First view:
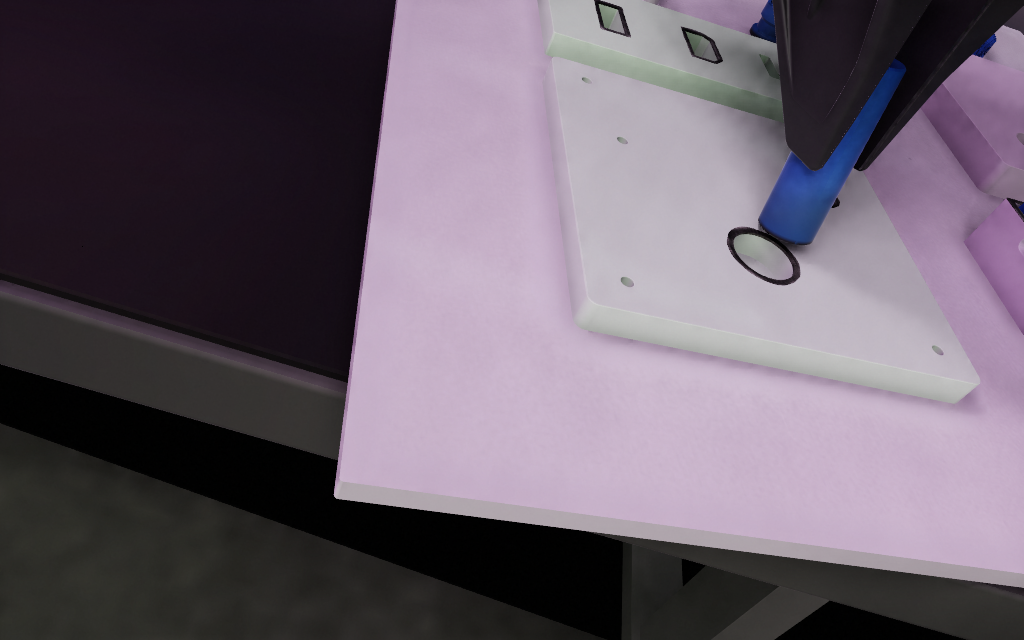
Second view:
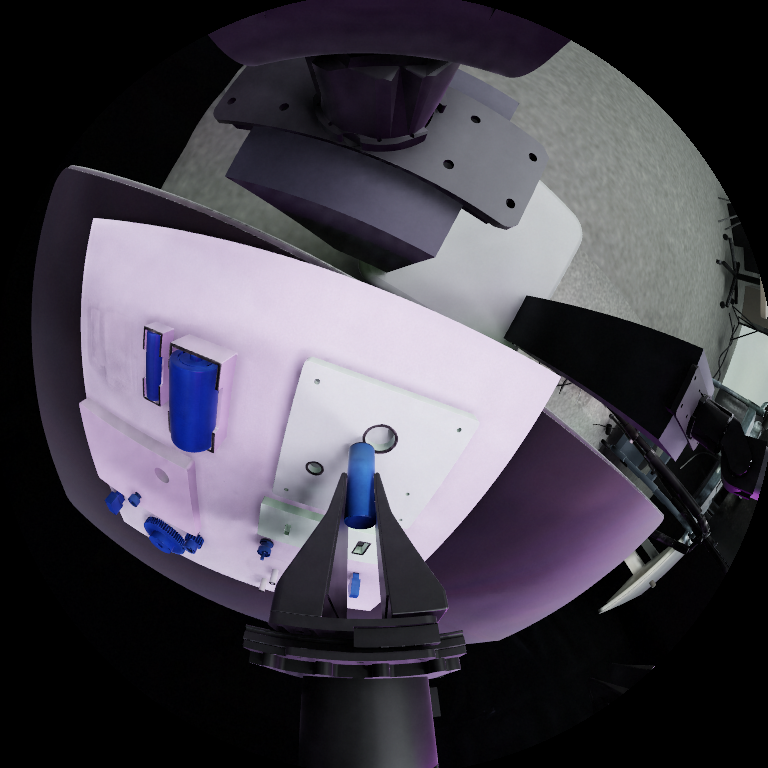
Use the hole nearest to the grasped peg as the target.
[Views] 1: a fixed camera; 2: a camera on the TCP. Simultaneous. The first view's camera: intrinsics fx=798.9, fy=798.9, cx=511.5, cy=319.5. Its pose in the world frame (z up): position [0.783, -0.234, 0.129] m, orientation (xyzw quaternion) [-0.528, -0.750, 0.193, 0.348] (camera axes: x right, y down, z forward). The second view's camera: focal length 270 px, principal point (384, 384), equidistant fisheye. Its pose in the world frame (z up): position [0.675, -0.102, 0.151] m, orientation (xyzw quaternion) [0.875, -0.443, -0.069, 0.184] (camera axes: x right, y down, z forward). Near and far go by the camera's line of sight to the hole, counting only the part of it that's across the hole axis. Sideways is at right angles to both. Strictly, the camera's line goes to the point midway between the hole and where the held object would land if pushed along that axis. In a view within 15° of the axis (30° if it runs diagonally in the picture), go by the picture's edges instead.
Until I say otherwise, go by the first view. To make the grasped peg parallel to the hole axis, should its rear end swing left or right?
right
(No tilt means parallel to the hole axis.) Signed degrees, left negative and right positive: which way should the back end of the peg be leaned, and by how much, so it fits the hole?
+9°
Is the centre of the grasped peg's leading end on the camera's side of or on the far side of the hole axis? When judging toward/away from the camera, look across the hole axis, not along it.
far side
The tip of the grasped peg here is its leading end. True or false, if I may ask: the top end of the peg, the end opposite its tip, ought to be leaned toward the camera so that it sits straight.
True
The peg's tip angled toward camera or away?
toward
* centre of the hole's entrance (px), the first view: (764, 255)
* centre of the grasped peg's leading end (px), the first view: (784, 230)
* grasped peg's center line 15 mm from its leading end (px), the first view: (809, 183)
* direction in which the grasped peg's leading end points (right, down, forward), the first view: [-0.24, 0.78, 0.57]
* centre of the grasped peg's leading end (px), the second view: (361, 450)
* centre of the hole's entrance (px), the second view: (380, 439)
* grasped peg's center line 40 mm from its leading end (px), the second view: (360, 506)
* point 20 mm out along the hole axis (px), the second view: (381, 459)
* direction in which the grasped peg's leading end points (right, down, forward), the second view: [-0.04, -0.55, 0.84]
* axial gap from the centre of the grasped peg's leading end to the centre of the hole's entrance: 2 mm
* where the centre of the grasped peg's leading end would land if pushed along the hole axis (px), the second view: (361, 448)
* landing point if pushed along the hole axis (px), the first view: (780, 236)
